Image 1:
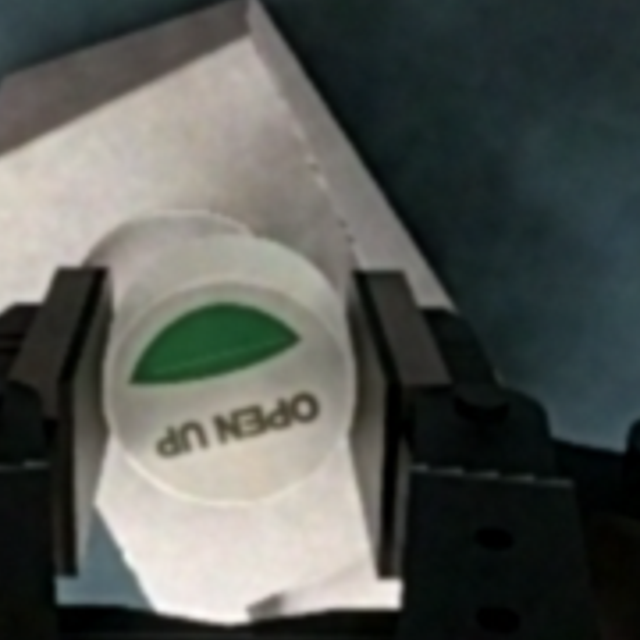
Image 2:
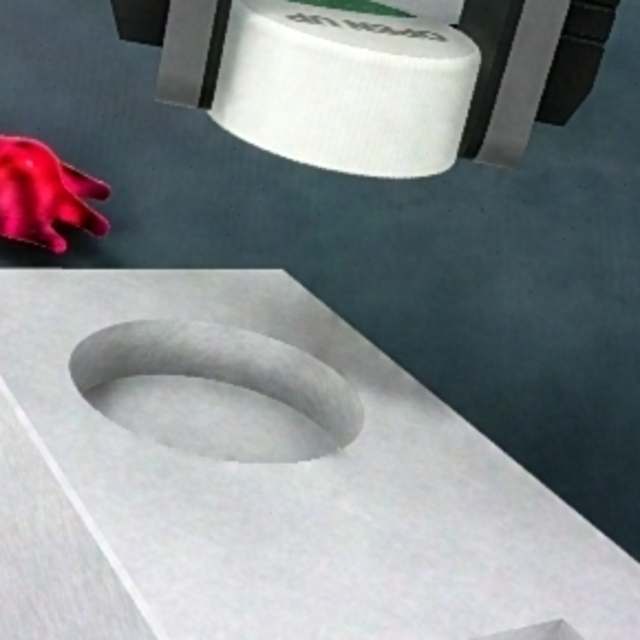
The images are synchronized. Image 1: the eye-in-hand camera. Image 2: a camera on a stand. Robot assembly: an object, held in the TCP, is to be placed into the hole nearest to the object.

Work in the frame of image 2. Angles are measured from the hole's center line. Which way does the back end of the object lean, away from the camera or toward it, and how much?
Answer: Toward the camera, 4 degrees.
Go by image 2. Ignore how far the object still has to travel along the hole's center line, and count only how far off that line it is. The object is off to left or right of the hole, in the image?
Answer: Right
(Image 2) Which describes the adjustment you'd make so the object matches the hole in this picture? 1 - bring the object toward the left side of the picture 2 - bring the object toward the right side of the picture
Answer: 1
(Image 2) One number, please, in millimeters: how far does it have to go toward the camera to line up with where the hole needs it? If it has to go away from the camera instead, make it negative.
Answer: +8.5 mm
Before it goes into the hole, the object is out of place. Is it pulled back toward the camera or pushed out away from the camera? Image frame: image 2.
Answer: Pushed out
